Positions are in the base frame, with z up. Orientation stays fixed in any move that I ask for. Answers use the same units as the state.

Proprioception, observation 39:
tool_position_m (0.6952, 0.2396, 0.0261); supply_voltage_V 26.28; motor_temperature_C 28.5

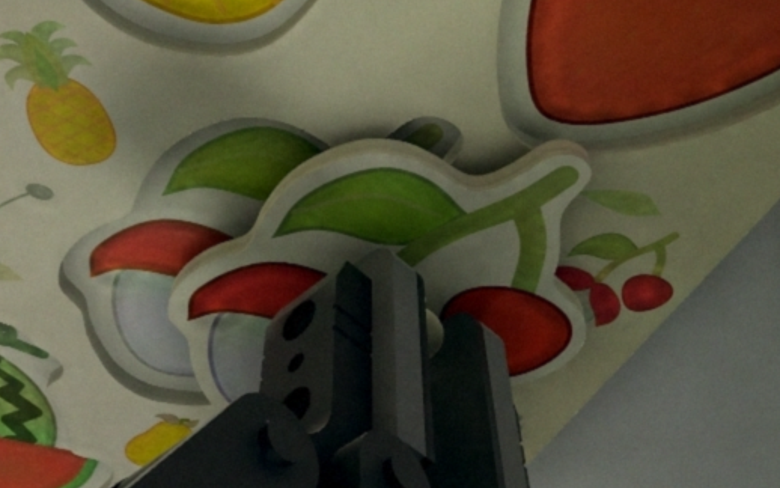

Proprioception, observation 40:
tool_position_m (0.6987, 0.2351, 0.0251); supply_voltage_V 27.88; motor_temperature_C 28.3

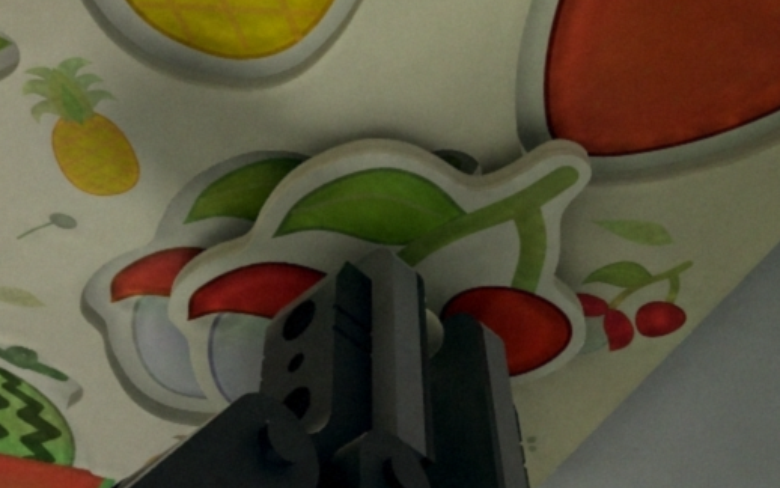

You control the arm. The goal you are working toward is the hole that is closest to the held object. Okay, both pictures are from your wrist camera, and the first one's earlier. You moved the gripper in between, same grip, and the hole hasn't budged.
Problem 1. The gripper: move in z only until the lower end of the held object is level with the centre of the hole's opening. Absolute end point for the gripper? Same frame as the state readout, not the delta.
(0.6987, 0.2351, 0.0219)
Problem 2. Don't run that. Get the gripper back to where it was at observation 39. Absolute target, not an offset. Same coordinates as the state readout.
(0.6952, 0.2396, 0.0261)
